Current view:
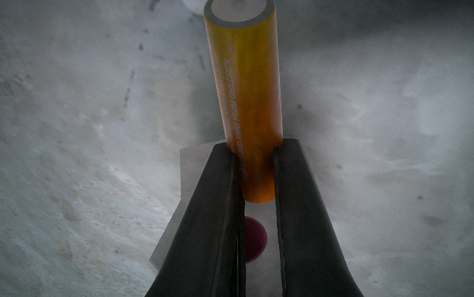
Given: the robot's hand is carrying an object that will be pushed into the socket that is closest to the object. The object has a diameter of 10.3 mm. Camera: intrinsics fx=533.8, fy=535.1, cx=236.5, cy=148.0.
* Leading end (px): [260, 187]
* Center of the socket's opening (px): [237, 239]
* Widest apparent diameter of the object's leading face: 49 px
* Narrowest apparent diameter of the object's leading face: 40 px
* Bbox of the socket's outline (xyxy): [211, 217, 265, 263]
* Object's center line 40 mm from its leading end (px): [241, 28]
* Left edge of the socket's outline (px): [210, 243]
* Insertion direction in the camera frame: [0.11, 0.69, 0.71]
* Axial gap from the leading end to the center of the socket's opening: 12 mm
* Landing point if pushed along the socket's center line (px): [264, 222]
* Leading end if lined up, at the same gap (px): [231, 204]
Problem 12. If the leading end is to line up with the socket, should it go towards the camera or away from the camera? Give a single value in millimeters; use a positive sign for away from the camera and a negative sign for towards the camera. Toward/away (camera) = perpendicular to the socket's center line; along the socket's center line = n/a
-3
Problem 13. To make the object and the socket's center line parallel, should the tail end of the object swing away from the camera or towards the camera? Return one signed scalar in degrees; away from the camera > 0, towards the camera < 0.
4.6
